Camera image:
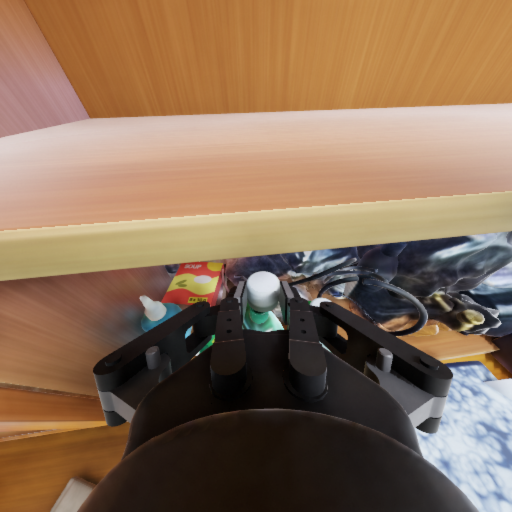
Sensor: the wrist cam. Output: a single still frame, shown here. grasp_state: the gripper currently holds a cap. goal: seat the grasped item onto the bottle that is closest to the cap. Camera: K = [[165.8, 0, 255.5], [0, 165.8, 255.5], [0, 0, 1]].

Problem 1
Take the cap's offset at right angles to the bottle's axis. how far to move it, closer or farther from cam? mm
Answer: farther, 7 mm
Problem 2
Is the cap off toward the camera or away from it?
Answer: toward
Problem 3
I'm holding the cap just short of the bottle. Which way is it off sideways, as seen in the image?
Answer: Right.
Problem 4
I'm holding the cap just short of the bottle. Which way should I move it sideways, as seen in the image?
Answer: Left.
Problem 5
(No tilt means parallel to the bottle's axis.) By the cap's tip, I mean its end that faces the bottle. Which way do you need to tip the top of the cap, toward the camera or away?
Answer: toward
